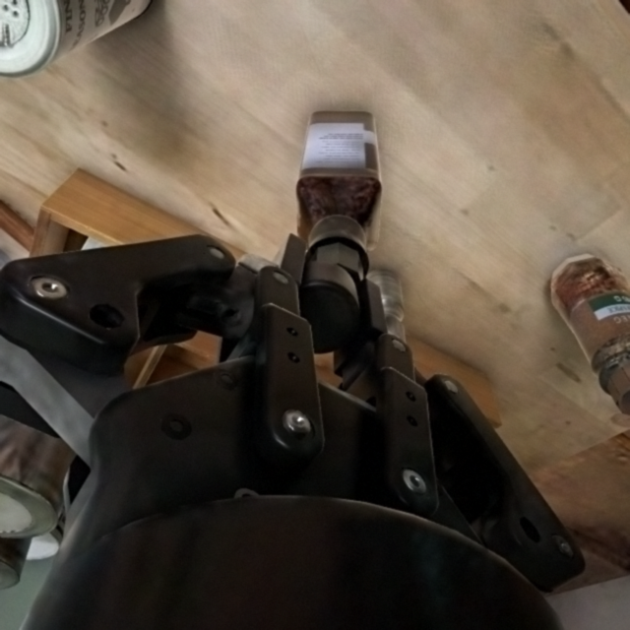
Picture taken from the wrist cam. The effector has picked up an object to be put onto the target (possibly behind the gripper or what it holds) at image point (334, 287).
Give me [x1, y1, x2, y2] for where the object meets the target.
[240, 230, 390, 380]
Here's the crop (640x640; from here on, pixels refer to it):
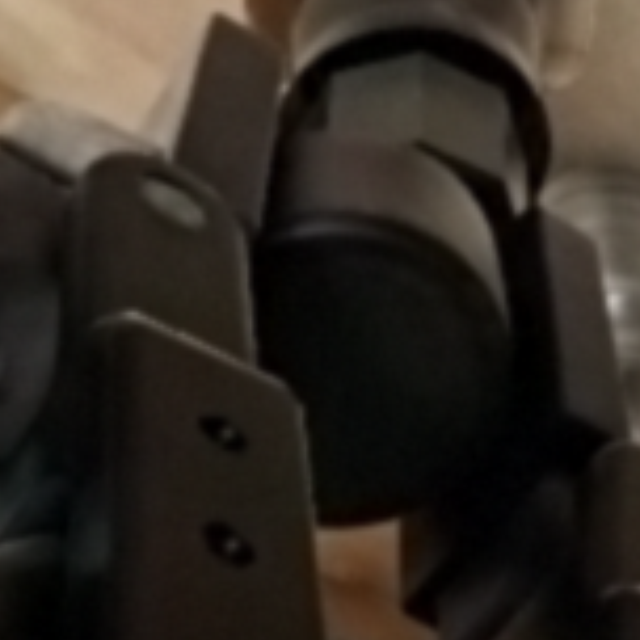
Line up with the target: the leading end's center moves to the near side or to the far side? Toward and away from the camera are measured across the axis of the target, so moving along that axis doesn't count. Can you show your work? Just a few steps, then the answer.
Leading end at (337, 279), target at (405, 242)
Gap along the axis ≈ 12.2 mm
Pushed straight on, it lands at (344, 192)
Its miss has a component of 47.0 px to the near side
Scale that way ≈ 9.03 px/mm
Offset = 47.0 / 9.03 = 5.2 mm
Answer: Far side
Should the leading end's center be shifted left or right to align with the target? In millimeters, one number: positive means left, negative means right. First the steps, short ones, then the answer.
Leading end at (337, 279), target at (405, 242)
Gap along the axis ≈ 12.2 mm
Pushed straight on, it lands at (344, 192)
Its miss has a component of 63.8 px left
Scale that way ≈ 11.29 px/mm
Offset = 63.8 / 11.29 = 5.7 mm
Answer: -5.7
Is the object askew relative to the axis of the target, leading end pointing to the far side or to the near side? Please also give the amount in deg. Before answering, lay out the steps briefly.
Leading end at (337, 279)
10 mm back along its center line: (336, 333)
If it were straight, that would be at (331, 357)
The difference has a component of 21.9 px to the near side
At about 9.56 px/mm, that's 21.9 / 9.56 = 2.3 mm
Its rear end leans asin(2.3 / 10) = 13° that way, so its leading end points to the far side
Answer: 13 degrees to the far side
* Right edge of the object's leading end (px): (498, 285)
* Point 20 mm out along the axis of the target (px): (399, 392)
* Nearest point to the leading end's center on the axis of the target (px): (402, 330)
